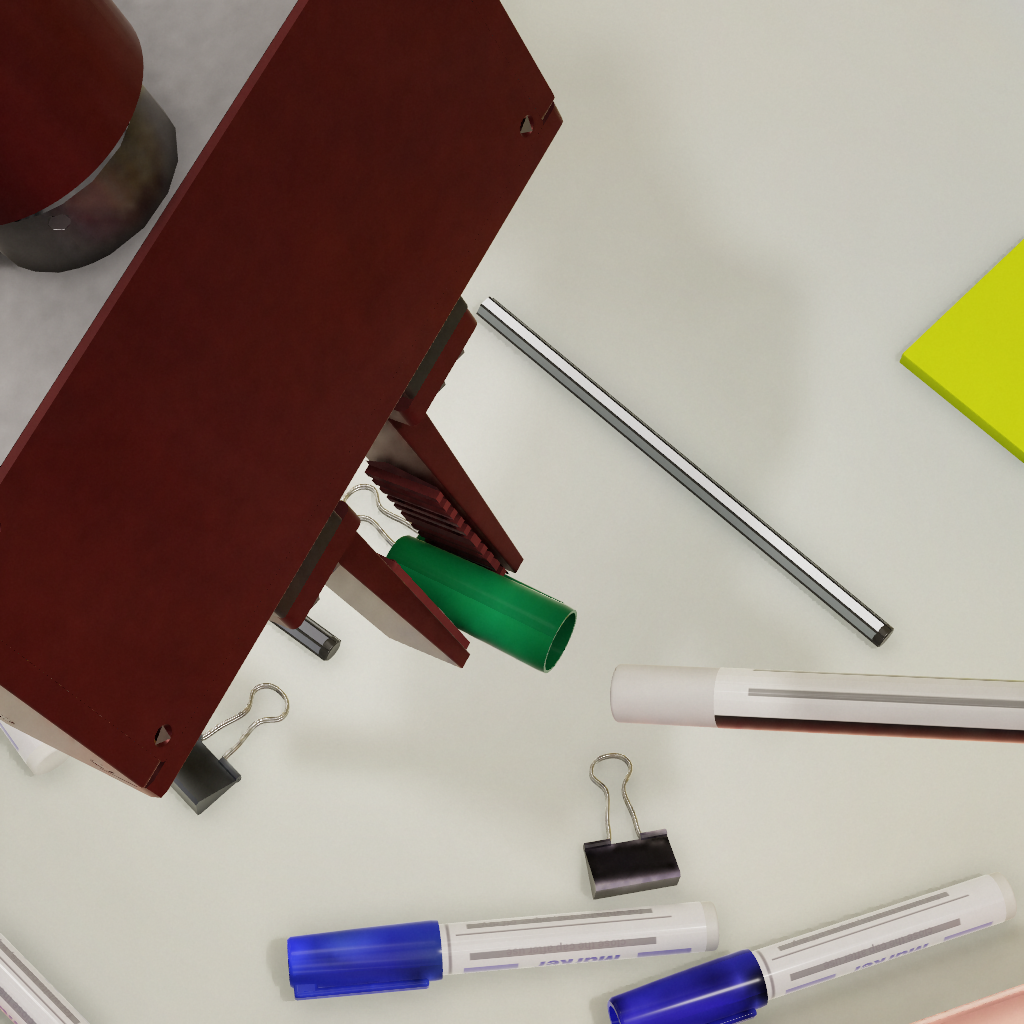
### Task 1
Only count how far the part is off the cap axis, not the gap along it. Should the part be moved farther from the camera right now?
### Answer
No
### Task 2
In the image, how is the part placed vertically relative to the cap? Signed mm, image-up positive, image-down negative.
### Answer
-4.8 mm
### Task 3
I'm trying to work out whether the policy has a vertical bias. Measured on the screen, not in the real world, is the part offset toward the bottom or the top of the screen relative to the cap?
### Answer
Bottom
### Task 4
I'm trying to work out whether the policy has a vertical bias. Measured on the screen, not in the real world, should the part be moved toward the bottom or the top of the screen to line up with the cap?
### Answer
Top
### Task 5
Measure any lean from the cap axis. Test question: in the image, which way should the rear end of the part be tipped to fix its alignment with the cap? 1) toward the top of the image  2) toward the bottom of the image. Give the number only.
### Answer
2
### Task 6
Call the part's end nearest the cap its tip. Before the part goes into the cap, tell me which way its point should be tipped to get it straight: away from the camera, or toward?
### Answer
Toward
